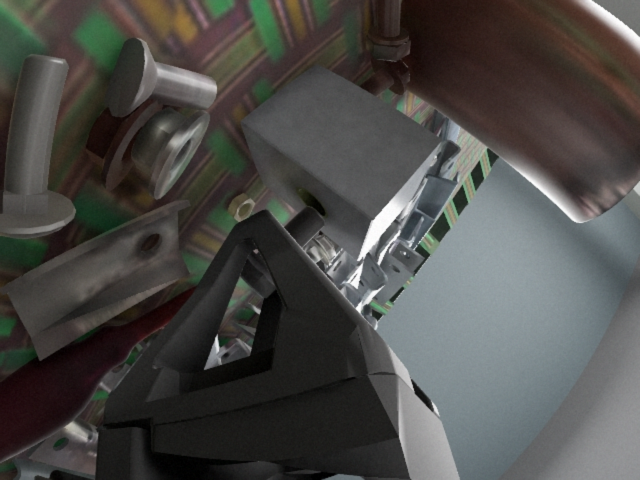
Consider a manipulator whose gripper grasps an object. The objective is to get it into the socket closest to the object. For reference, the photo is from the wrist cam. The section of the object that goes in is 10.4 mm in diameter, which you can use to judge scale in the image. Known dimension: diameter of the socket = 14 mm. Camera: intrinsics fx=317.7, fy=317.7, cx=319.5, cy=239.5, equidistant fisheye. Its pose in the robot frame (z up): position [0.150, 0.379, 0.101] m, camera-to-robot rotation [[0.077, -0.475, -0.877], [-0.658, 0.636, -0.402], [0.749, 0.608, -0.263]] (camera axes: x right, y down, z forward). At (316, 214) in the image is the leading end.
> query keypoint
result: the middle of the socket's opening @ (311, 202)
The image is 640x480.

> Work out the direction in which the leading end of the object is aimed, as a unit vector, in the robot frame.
[0.23, -0.97, 0.05]
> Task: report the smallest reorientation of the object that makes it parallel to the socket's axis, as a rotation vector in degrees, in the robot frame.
[3, 1, -3]
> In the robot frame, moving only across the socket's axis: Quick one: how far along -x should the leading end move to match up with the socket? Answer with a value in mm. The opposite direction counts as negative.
-1.2
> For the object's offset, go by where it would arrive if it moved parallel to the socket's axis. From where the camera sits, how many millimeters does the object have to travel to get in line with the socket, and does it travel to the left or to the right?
4.4 mm, to the left
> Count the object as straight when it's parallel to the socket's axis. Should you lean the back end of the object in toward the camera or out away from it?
toward
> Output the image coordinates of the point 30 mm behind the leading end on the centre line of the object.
(259, 270)
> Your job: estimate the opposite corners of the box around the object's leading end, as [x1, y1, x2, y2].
[307, 204, 326, 224]
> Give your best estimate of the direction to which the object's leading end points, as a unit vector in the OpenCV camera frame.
[0.70, -0.69, 0.18]
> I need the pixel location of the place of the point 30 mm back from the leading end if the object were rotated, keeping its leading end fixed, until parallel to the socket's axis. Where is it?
(261, 272)
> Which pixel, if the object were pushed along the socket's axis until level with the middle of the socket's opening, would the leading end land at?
(320, 210)
